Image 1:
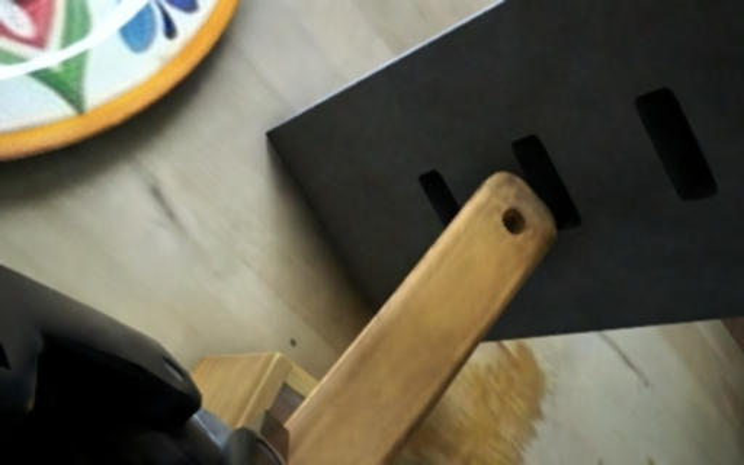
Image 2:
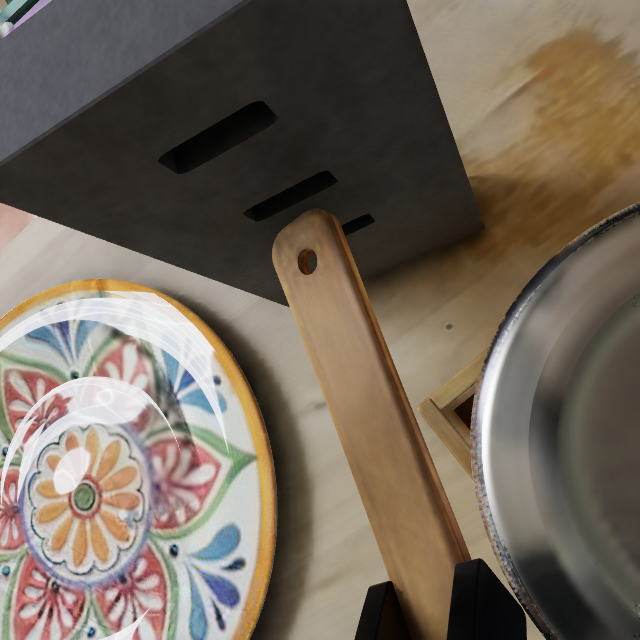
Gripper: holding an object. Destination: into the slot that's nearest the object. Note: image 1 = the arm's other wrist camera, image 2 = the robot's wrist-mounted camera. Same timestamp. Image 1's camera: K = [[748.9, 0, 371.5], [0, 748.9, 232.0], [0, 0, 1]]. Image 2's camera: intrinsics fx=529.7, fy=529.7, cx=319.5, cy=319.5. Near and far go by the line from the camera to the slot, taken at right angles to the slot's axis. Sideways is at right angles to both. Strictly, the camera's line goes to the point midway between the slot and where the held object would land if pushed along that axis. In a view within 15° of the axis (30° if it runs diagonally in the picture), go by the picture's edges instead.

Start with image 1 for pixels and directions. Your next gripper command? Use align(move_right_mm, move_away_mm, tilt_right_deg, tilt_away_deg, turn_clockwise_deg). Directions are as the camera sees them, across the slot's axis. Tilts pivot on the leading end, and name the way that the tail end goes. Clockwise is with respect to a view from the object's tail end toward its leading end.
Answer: align(0.6, -0.5, -4, 0, 15)
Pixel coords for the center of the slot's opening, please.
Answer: x=546, y=184
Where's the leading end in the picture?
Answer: x=529, y=197
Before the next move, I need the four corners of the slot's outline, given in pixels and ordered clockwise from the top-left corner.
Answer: x=508, y=143, x=537, y=132, x=585, y=225, x=555, y=232
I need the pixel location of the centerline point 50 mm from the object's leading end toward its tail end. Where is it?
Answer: x=448, y=299
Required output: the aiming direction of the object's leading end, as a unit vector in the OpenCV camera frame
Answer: [0.55, -0.55, 0.63]
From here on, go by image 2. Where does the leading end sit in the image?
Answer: x=297, y=223
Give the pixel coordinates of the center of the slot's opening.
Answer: x=289, y=197
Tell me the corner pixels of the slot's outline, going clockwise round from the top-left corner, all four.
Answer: x=240, y=212, x=326, y=168, x=339, y=182, x=257, y=223
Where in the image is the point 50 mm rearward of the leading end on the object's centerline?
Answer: x=350, y=362
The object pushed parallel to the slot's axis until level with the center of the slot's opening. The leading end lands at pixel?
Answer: x=289, y=198
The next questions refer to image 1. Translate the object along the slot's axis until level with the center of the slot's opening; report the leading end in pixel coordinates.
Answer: x=544, y=183
